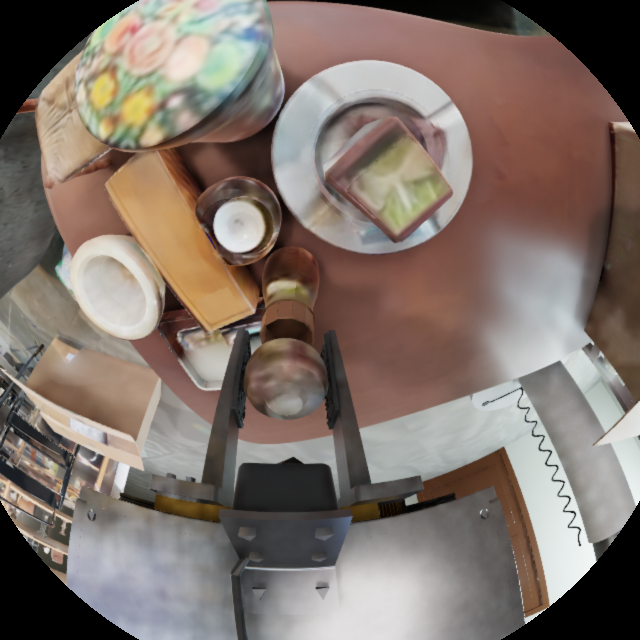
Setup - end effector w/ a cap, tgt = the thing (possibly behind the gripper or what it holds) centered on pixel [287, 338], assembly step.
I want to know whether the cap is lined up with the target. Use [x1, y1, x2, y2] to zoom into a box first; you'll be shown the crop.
[160, 280, 380, 500]
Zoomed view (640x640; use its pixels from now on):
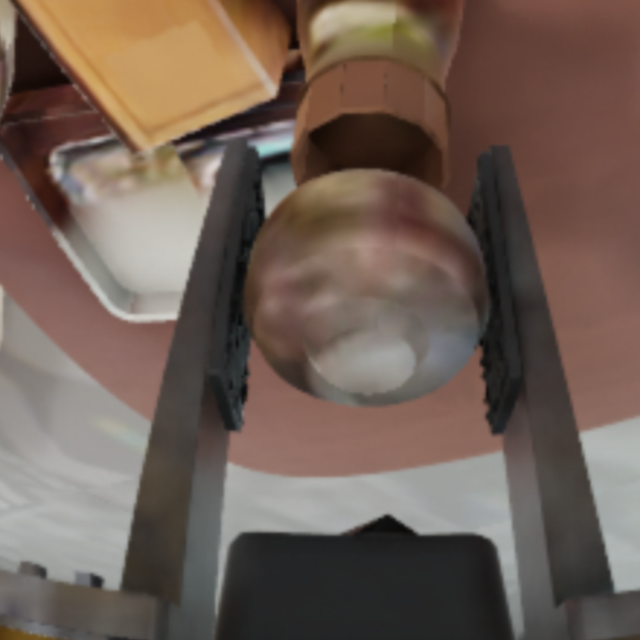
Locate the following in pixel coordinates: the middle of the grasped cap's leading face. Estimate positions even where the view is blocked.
[366, 260]
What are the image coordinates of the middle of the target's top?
[370, 169]
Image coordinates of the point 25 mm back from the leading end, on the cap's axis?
[366, 357]
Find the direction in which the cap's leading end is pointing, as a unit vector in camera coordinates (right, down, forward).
[-0.10, -0.46, 0.88]
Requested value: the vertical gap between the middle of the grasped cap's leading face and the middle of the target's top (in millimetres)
34 mm
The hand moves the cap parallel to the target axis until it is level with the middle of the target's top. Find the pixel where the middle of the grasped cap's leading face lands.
[371, 143]
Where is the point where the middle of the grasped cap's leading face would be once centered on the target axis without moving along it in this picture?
[365, 286]
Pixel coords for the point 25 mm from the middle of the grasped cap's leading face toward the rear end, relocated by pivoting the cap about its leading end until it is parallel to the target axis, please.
[362, 375]
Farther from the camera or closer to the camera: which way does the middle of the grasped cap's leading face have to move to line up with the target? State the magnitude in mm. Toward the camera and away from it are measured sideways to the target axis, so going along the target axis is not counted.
Farther, 8 mm
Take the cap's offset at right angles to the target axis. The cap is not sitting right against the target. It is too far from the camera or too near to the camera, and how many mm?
Too near to the camera, by 8 mm.
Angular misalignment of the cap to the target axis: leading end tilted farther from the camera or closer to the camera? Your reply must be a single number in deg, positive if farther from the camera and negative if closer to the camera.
11
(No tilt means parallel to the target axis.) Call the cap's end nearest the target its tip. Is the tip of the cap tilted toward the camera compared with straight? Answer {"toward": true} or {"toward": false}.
{"toward": false}
